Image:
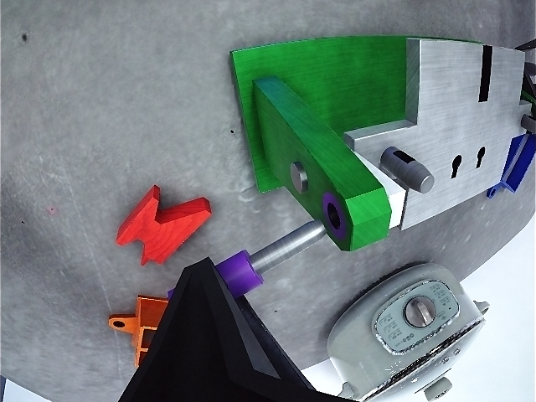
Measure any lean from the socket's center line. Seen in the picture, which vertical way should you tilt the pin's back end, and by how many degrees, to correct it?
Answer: Up, 12.2°
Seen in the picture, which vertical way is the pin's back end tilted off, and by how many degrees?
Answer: Down, 12.2°
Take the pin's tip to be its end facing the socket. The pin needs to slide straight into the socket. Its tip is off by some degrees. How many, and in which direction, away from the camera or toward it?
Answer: 8.1 degrees, toward the camera.
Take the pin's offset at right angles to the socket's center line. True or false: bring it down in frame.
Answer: False
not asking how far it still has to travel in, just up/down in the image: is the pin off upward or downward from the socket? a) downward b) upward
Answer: a
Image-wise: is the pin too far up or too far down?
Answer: Too far down
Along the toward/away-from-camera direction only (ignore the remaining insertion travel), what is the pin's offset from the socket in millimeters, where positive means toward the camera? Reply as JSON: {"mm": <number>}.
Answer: {"mm": -3}
